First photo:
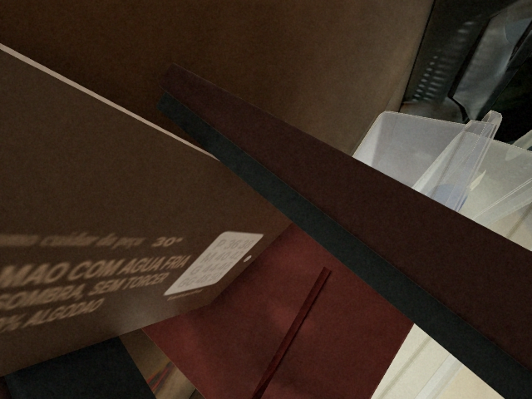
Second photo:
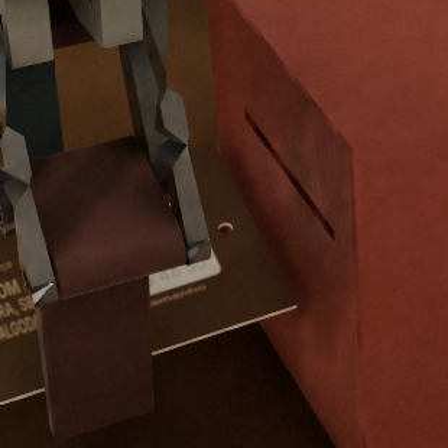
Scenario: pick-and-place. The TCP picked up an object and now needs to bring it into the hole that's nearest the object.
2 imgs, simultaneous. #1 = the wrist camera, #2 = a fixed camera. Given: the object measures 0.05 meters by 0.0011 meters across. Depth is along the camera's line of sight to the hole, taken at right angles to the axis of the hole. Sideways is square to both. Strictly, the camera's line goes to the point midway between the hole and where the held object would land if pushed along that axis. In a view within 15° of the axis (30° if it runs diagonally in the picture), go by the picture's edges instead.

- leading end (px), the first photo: [255, 256]
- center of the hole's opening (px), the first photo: [288, 338]
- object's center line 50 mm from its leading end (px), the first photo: [126, 269]
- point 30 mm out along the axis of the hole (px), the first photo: [247, 383]
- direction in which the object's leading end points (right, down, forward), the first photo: [0.40, 0.15, 0.90]
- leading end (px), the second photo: [253, 221]
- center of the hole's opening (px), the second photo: [287, 171]
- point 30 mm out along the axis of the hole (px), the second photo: [149, 208]
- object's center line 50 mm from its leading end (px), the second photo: [33, 288]
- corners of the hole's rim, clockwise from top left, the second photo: [244, 108], [334, 230], [334, 242], [245, 119]
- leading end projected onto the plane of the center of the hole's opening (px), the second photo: [266, 217]
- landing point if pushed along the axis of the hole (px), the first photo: [259, 256]
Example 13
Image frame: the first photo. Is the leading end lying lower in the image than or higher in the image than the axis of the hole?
higher
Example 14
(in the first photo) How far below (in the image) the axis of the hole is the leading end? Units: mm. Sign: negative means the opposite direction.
-27.8
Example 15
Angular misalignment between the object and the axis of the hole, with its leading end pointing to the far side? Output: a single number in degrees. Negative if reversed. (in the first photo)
-1.5
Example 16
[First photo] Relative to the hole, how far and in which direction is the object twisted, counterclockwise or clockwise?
It's twisted 17.4° clockwise.
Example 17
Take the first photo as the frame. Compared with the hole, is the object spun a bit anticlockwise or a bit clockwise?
clockwise
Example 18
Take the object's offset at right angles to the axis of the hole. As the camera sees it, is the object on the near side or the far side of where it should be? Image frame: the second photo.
the far side
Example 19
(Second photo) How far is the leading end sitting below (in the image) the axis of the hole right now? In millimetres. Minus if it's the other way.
8.4
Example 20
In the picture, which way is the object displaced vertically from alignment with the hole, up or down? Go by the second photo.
Down
